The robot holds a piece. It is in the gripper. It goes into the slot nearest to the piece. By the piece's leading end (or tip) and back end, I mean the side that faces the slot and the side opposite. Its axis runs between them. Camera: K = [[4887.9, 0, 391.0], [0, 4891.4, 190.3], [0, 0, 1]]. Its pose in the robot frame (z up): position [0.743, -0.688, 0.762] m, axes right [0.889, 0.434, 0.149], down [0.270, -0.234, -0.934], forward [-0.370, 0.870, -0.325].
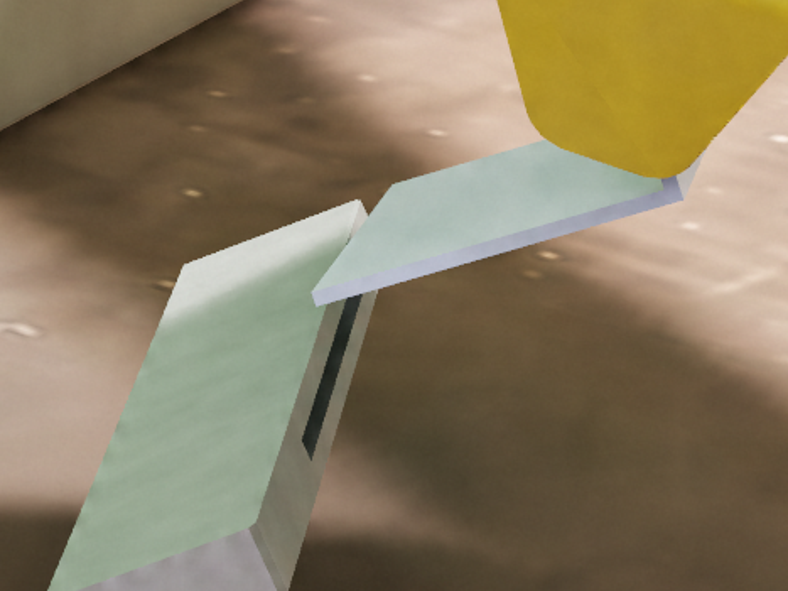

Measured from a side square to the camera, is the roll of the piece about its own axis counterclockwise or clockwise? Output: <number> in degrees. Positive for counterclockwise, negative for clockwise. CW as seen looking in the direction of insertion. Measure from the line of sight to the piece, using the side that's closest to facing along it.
8

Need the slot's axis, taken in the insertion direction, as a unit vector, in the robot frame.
[-0.80, -0.30, -0.53]

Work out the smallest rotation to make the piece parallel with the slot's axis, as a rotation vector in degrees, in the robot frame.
[1, -4, 0]

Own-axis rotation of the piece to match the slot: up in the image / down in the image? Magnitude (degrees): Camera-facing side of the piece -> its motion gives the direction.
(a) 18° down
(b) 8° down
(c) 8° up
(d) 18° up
b

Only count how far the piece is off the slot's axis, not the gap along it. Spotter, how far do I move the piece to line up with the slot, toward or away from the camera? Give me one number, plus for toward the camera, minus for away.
-7.8 mm

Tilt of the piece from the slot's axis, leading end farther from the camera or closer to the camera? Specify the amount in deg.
closer, 1°

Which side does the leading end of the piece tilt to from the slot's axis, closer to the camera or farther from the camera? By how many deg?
closer, 1°

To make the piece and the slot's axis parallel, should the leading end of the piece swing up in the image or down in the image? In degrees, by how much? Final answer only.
down, 4°

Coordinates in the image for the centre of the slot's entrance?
[337, 350]

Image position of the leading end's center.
[356, 242]

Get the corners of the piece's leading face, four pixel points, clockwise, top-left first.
[392, 184], [396, 197], [316, 306], [311, 292]

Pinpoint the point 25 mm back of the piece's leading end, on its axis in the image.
[587, 172]

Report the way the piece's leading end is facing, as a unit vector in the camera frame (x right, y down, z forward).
[-0.94, 0.28, 0.19]

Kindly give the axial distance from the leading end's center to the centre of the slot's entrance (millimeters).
7.7 mm

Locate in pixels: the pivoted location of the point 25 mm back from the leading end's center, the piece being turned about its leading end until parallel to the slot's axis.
[581, 157]

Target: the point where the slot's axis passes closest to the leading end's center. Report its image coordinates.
[405, 325]

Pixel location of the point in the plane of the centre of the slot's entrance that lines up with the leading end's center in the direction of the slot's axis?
[288, 267]

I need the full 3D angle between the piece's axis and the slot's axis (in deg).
4°
